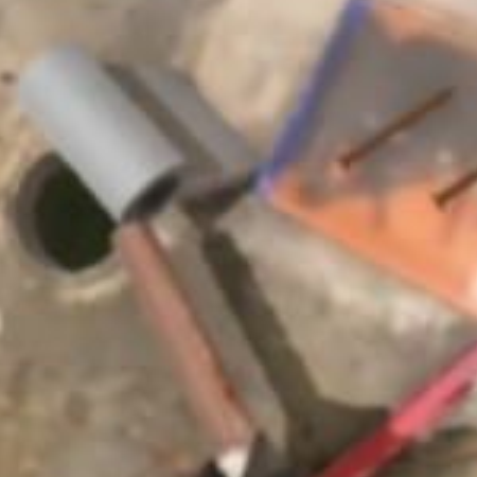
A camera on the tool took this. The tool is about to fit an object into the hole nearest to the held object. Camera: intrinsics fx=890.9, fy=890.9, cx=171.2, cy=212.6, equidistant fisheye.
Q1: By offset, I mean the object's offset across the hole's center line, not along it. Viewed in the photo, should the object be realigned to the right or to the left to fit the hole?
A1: Right
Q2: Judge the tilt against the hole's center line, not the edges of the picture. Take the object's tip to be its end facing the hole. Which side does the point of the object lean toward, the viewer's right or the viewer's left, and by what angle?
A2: The viewer's right, 13°
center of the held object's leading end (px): (129, 228)
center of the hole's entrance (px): (157, 196)
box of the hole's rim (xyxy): [135, 176, 179, 216]
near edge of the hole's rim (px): (151, 188)
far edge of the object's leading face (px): (134, 233)
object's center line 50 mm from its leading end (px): (228, 427)
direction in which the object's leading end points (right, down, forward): [-0.44, -0.84, 0.33]
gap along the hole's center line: 2.0 mm
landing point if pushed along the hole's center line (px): (123, 222)
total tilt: 13°
